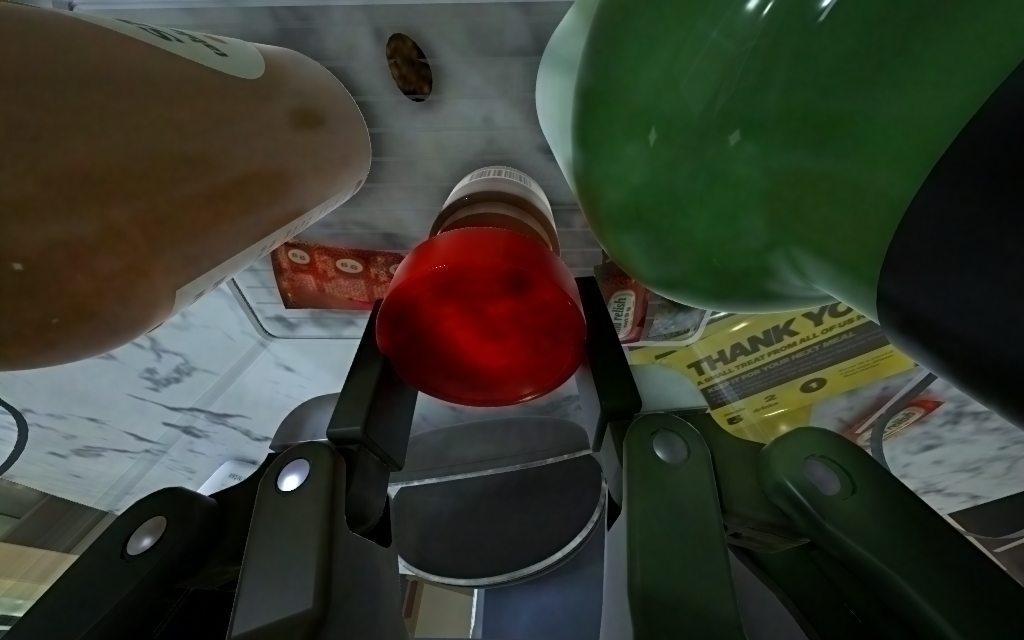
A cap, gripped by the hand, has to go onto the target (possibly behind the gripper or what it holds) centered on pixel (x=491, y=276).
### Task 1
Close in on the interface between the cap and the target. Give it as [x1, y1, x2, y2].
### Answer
[360, 120, 690, 450]
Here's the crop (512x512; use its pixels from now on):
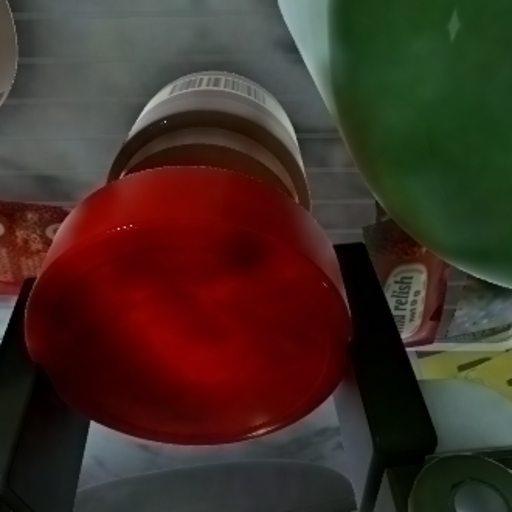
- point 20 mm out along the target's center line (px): (195, 302)
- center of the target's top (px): (203, 243)
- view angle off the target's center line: 30°

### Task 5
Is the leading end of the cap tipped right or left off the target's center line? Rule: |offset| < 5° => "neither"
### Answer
neither

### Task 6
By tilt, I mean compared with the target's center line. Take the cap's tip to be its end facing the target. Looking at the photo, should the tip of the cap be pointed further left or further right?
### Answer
It should be pointed further right.
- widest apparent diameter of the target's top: 203 px
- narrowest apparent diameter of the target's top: 176 px
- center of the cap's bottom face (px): (196, 298)
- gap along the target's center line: 24.0 mm
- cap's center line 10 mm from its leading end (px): (192, 345)
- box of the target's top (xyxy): [103, 143, 304, 321]
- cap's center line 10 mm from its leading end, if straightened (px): (190, 340)
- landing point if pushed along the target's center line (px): (206, 226)
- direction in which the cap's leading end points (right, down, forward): [0.00, -0.68, 0.74]

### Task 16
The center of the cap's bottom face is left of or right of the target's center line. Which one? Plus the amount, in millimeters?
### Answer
0.0 mm

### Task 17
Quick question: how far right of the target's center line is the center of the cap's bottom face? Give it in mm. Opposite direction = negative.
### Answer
0.0

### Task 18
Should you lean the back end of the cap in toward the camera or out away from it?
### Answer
toward

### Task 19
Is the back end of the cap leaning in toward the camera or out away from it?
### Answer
away

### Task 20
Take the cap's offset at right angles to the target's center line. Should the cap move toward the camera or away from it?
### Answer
away

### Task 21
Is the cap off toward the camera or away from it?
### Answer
toward
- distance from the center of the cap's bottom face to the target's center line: 3.7 mm
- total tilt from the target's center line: 6°
